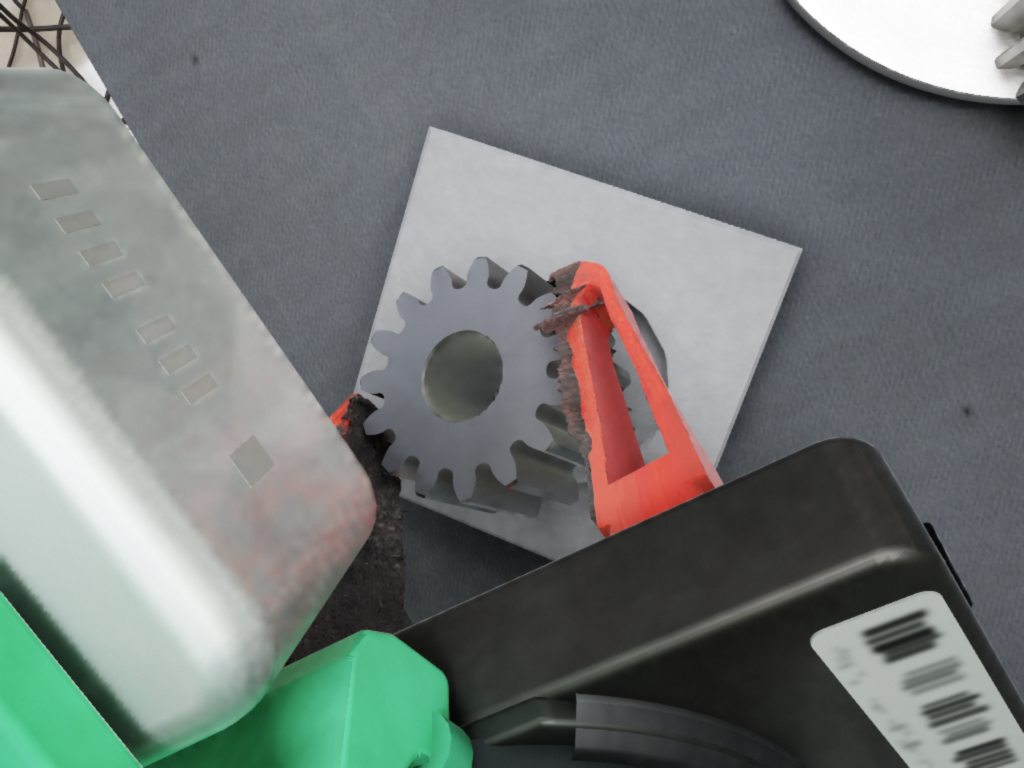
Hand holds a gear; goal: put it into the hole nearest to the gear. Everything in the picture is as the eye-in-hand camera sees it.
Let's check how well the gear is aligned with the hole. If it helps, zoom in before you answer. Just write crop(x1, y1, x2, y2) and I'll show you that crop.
crop(330, 170, 760, 600)
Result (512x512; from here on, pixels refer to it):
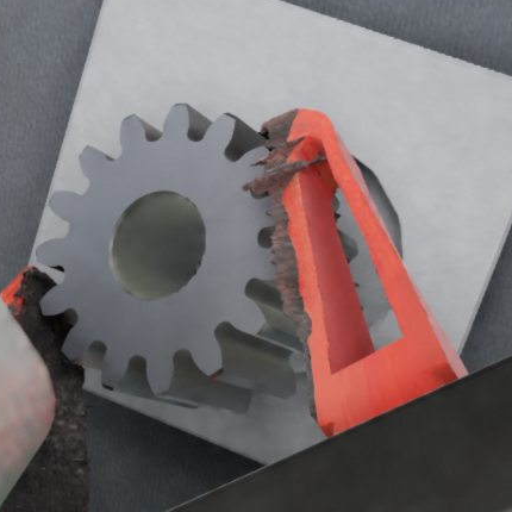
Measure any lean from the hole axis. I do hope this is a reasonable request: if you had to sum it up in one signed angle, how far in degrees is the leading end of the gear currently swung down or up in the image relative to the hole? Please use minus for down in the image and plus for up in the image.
-22°
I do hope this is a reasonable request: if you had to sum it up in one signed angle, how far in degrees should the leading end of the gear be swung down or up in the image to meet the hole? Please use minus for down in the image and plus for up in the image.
+22°
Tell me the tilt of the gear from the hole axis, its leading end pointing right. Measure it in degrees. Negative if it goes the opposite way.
13
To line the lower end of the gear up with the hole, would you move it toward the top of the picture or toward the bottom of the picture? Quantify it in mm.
0.8 mm down
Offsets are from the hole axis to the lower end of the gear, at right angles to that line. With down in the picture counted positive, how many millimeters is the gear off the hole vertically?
-0.8 mm
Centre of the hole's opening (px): [279, 252]
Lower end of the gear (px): [235, 282]
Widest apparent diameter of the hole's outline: 246 px
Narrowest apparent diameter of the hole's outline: 236 px
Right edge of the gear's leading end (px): [360, 282]
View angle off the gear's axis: 29°
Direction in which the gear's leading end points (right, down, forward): [0.45, 0.23, 0.86]
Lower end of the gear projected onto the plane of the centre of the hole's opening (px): [279, 248]
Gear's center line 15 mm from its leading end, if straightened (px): [210, 300]
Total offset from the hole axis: 0.8 mm
